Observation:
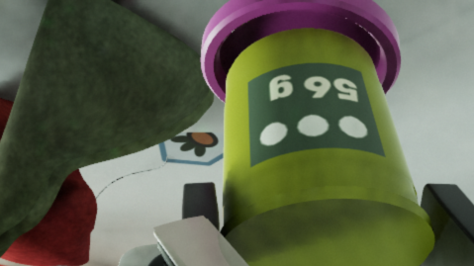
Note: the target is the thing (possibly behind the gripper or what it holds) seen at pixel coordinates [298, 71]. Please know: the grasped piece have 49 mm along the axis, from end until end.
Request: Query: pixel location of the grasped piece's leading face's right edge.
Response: [374, 73]
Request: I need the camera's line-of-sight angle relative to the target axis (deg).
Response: 51 deg
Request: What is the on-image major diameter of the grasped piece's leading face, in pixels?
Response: 149 px
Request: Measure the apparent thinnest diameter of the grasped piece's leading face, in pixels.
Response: 95 px
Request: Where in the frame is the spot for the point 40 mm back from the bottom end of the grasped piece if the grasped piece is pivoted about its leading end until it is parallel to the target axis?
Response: [292, 217]
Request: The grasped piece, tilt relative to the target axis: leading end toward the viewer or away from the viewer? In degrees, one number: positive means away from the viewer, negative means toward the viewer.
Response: 1
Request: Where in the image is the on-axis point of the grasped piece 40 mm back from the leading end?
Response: [311, 216]
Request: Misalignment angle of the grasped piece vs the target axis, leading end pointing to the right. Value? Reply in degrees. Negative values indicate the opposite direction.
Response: -6
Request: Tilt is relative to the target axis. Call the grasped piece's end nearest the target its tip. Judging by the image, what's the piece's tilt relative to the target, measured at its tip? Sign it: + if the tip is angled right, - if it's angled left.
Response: -6°
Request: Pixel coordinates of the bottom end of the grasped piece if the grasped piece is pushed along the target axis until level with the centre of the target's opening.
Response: [299, 71]
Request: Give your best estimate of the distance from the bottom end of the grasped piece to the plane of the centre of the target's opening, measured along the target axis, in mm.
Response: 2.2 mm
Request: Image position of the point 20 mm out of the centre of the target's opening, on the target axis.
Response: [295, 136]
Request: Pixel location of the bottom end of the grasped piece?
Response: [299, 78]
